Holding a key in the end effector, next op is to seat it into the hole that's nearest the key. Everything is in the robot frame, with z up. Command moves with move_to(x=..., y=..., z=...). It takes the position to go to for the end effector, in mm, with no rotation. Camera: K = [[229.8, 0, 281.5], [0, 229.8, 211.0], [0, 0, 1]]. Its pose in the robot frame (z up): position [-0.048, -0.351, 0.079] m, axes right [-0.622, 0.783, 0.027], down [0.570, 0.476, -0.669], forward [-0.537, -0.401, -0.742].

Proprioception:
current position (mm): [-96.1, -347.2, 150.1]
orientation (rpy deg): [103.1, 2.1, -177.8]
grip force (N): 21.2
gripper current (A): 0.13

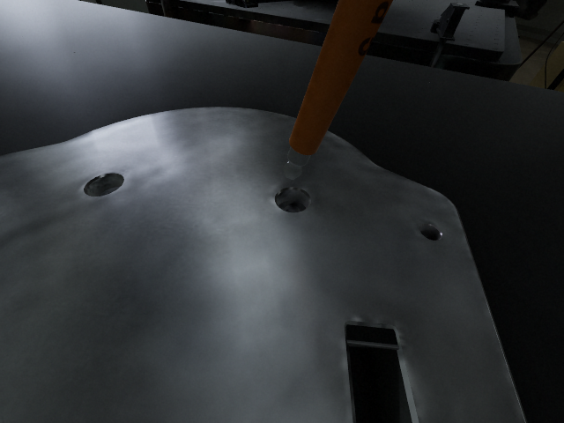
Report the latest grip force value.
21.2 N
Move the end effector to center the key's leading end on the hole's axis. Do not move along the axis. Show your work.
Now at [-96.1, -347.2, 150.1]
Move by [-5.4, -1.9, 0.0]
x: -96.1 - 5.4 = -101.5
y: -347.2 - 1.9 = -349.1
z: 150.1 + 0.0 = 150.1
So: move_to(x=-101.5, y=-349.1, z=150.1)
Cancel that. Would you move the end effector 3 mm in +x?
move_to(x=-93.1, y=-347.2, z=150.1)
